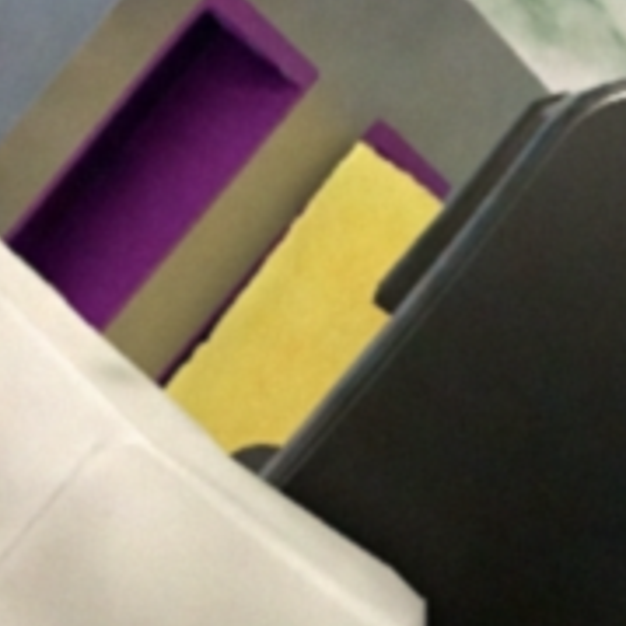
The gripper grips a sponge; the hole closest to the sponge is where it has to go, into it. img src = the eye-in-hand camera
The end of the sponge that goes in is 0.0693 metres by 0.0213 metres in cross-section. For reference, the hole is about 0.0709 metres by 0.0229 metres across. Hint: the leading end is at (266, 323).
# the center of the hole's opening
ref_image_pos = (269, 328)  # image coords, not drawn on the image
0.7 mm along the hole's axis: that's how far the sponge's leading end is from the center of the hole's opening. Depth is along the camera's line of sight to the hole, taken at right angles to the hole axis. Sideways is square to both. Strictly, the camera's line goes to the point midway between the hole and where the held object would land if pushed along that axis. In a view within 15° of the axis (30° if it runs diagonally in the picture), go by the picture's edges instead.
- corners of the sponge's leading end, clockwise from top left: (357, 138), (424, 186), (185, 479), (101, 456)
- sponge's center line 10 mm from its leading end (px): (297, 359)
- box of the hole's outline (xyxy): [91, 137, 438, 491]
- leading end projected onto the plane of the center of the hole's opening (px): (264, 321)
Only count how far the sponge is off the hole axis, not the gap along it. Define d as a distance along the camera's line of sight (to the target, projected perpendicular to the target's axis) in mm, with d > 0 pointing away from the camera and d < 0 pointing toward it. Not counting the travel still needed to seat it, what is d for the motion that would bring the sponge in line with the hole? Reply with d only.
2.2
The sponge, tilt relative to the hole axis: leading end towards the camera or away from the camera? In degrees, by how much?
4° towards
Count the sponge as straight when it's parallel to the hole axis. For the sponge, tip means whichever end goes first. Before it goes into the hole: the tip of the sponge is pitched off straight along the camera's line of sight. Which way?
Toward the lens
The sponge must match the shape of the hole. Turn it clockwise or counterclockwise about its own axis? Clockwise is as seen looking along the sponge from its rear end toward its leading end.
clockwise
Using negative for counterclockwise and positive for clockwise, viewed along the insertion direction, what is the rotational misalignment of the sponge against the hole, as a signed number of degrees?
-3°
